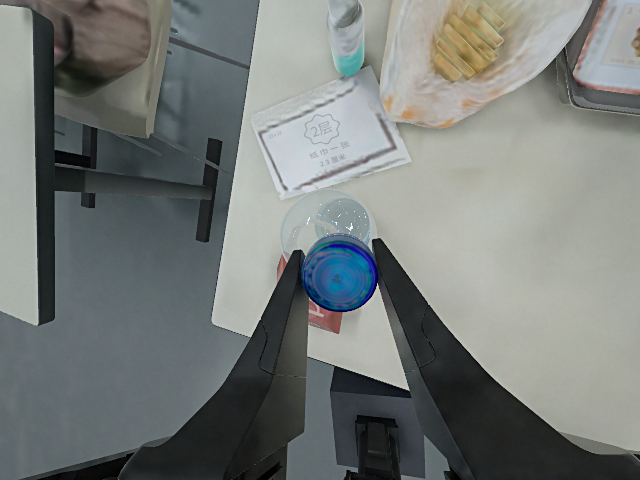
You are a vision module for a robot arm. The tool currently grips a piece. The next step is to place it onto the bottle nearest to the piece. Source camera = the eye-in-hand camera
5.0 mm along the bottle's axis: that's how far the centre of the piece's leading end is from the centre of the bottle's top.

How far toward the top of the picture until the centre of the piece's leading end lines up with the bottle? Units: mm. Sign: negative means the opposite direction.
7

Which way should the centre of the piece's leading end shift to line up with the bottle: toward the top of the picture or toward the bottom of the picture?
Up

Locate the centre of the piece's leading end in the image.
[339, 265]

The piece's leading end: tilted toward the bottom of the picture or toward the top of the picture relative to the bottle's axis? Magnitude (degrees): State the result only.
Up, 6°

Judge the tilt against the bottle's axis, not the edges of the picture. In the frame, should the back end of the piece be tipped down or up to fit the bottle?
up

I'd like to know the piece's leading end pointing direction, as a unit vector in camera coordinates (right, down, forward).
[0.12, -0.25, 0.96]

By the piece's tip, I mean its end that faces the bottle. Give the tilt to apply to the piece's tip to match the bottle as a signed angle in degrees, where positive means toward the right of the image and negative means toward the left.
+5°

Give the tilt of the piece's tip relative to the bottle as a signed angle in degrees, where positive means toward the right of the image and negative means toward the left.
-5°

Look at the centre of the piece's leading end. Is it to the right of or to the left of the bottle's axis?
Right

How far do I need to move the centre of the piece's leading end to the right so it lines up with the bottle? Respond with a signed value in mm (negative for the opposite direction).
-15

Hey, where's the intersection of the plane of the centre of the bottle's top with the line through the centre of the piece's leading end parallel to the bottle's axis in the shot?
[340, 263]

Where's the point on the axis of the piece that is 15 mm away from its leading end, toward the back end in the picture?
[338, 278]

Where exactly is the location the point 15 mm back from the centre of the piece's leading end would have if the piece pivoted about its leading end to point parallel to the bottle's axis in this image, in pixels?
[335, 275]

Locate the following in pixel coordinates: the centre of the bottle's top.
[312, 247]

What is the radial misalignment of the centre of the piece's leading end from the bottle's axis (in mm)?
16 mm
